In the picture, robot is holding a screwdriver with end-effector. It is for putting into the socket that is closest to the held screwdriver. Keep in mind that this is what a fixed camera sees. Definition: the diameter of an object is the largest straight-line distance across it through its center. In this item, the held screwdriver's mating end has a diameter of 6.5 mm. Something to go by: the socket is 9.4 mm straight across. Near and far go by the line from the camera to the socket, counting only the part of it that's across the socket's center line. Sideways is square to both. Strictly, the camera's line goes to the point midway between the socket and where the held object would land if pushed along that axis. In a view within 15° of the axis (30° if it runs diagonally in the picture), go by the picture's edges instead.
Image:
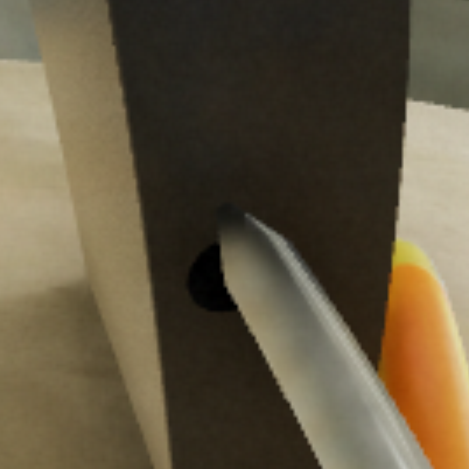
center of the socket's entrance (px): (233, 274)
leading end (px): (226, 212)
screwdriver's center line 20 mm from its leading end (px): (323, 369)
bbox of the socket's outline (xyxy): [187, 235, 277, 311]
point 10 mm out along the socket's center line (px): (270, 343)
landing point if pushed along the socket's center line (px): (216, 197)
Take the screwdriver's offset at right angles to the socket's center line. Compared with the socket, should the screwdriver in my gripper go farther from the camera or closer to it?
It should go farther from the camera.
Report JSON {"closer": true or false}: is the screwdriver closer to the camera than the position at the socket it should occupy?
{"closer": true}
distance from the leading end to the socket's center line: 10 mm
